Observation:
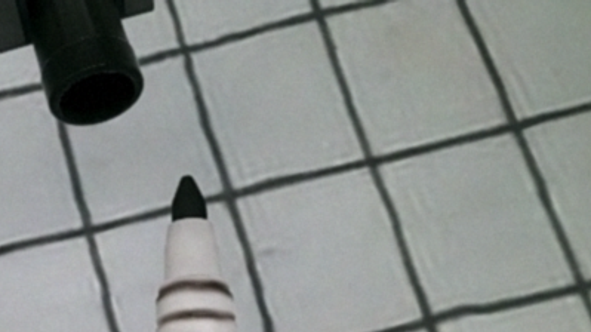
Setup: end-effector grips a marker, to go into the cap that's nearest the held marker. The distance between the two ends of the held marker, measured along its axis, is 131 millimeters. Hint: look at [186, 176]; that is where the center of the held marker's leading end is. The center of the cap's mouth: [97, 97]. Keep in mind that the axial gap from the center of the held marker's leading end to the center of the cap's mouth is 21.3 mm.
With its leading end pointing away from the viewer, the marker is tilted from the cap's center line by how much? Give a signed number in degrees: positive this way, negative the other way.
-6
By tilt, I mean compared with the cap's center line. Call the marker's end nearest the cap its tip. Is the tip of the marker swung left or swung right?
It's swung right.
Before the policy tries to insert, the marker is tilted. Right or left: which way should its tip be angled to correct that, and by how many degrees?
Left, 14 degrees
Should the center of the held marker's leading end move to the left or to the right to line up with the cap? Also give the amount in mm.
Left, 9 mm
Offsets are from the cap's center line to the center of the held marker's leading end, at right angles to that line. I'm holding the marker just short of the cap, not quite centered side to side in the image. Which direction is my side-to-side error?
Rightward.
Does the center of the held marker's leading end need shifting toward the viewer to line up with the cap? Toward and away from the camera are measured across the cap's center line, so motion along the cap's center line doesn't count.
No
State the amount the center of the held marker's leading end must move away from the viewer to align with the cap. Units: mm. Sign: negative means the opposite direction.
3
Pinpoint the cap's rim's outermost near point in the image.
[89, 76]
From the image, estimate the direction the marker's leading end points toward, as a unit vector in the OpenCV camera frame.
[-0.03, -0.96, 0.28]
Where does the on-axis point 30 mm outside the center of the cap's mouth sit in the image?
[147, 254]
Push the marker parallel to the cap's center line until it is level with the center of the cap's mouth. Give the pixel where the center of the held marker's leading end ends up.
[148, 66]
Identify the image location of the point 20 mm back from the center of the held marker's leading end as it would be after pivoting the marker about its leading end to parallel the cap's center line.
[226, 289]
